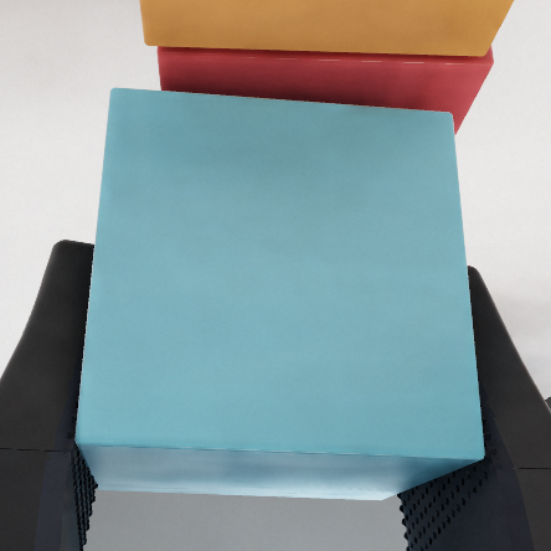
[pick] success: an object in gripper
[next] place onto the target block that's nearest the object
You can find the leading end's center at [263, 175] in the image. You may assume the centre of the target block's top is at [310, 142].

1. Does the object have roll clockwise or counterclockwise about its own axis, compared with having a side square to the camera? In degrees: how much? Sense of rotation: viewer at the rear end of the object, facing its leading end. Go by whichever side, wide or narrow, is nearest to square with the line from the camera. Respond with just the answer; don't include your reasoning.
clockwise, 7°
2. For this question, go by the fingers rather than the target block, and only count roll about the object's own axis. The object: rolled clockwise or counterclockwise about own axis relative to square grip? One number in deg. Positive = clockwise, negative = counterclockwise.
-1
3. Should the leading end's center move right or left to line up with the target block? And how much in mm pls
right, 7 mm
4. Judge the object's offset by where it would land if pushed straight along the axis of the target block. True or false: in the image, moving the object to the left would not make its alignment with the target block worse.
False
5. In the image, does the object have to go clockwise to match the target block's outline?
No.
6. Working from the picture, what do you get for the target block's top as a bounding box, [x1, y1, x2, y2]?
[154, 53, 497, 206]
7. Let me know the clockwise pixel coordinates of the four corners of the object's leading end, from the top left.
[106, 84], [453, 110], [374, 240], [118, 226]
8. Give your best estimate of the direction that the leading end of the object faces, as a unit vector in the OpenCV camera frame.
[0.00, -0.91, 0.41]
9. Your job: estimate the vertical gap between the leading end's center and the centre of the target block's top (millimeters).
5 mm
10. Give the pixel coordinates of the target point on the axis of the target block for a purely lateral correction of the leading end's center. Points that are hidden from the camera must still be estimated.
[311, 174]
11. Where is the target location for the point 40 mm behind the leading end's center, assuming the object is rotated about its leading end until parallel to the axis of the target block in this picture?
[265, 480]
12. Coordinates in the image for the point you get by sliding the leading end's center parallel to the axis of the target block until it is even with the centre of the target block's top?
[263, 144]
